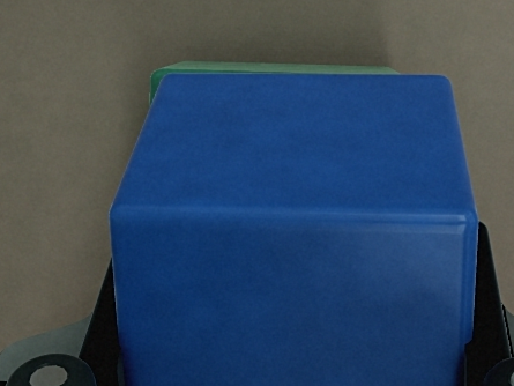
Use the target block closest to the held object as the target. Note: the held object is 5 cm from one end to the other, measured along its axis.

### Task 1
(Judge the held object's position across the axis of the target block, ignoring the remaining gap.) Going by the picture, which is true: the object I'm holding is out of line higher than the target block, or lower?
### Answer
higher
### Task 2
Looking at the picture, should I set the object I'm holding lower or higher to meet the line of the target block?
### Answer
lower
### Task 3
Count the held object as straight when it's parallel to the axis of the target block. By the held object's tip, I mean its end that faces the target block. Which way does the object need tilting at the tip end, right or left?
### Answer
Left
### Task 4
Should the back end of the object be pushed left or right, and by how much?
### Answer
Right, 2°
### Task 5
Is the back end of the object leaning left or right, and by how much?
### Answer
Left, 2°
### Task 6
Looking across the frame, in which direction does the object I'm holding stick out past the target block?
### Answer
To the right.
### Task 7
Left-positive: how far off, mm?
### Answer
-5.4 mm
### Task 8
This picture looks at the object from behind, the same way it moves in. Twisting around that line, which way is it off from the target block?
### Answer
Counterclockwise.
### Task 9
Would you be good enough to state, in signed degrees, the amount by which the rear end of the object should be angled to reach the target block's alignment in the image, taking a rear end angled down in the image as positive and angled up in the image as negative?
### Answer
-20°
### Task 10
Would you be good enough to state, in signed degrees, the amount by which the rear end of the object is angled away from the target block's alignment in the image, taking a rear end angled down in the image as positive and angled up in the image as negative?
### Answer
+20°
